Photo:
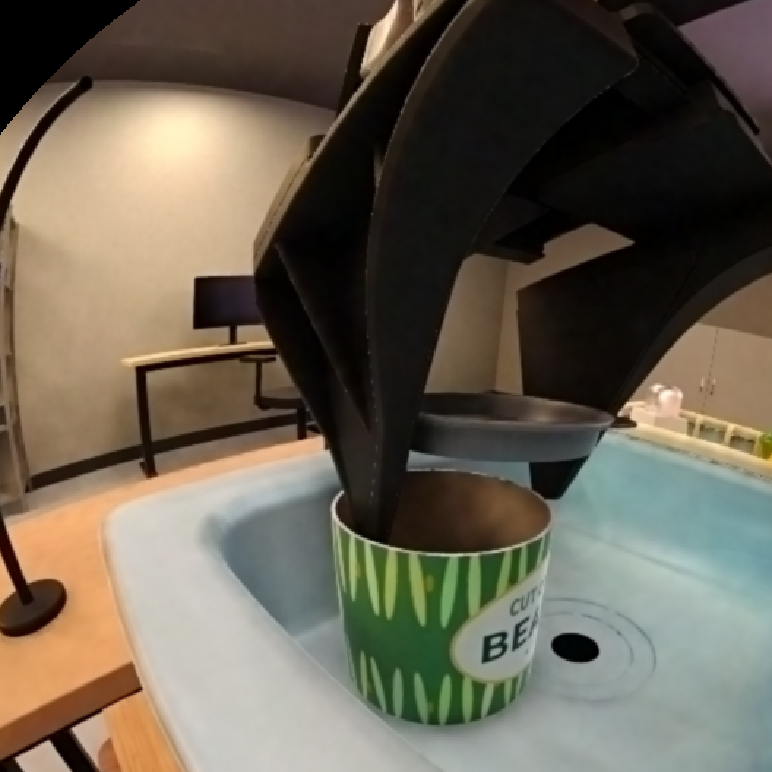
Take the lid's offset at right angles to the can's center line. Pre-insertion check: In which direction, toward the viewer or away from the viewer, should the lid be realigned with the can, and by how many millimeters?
Toward the viewer, 6.2 mm
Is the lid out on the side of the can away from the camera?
Yes
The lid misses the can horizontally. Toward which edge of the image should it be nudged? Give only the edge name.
left
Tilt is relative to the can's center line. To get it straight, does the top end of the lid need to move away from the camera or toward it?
Toward
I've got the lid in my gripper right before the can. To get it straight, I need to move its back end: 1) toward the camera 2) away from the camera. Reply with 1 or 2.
1
